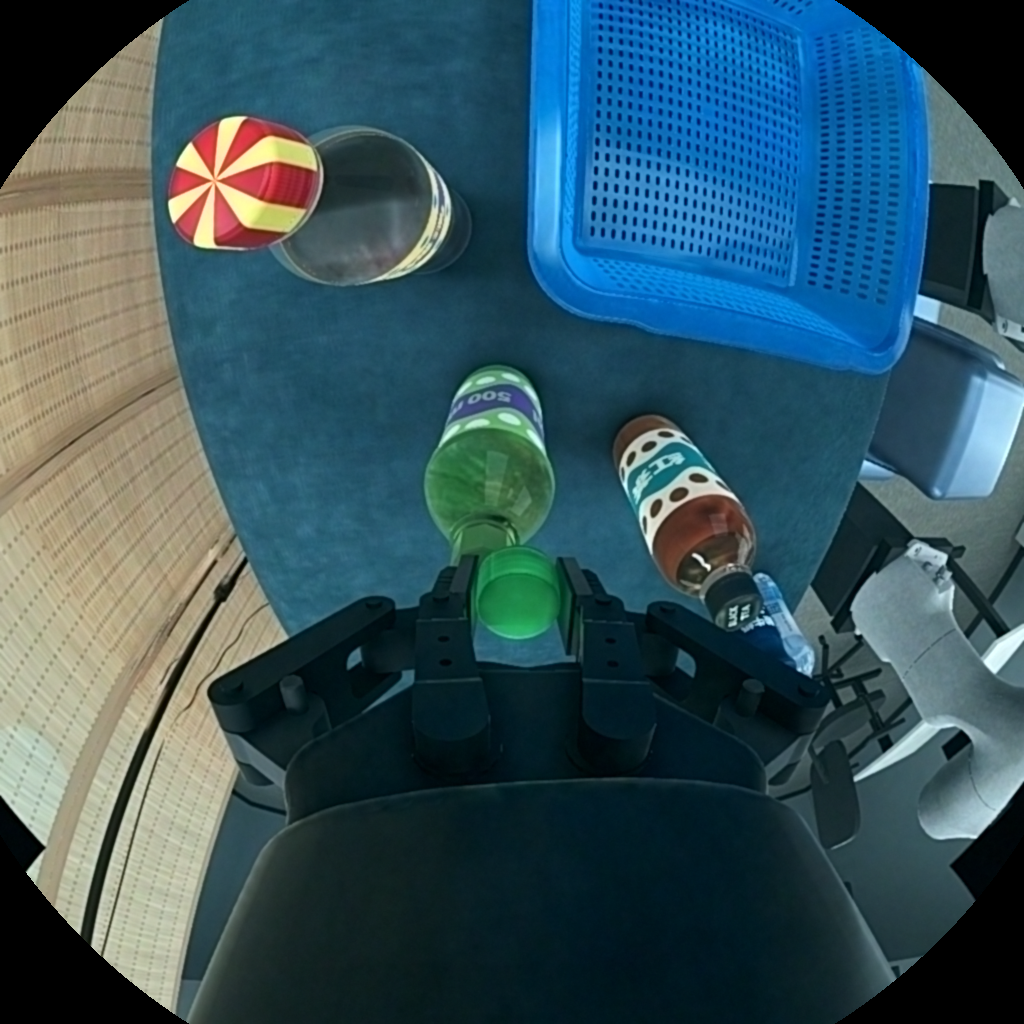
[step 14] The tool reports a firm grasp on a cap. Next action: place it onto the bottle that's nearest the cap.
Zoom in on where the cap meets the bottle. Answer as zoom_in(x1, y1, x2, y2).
zoom_in(390, 500, 600, 710)
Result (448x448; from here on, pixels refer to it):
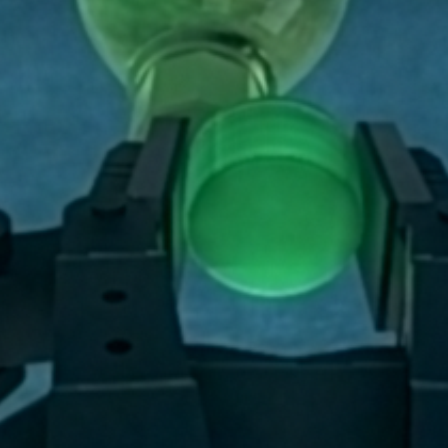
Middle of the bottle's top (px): [196, 152]
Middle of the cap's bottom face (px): [272, 171]
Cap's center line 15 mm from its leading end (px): [273, 218]
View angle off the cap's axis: 32 deg
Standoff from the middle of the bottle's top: 4.9 mm
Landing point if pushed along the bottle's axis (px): [272, 152]
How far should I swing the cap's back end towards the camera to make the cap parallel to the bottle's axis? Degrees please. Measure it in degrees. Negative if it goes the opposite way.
-12
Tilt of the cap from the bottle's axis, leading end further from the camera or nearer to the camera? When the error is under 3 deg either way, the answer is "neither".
Further
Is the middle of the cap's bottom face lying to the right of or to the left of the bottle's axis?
Right
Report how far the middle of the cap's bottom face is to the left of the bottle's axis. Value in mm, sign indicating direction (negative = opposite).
-14.0
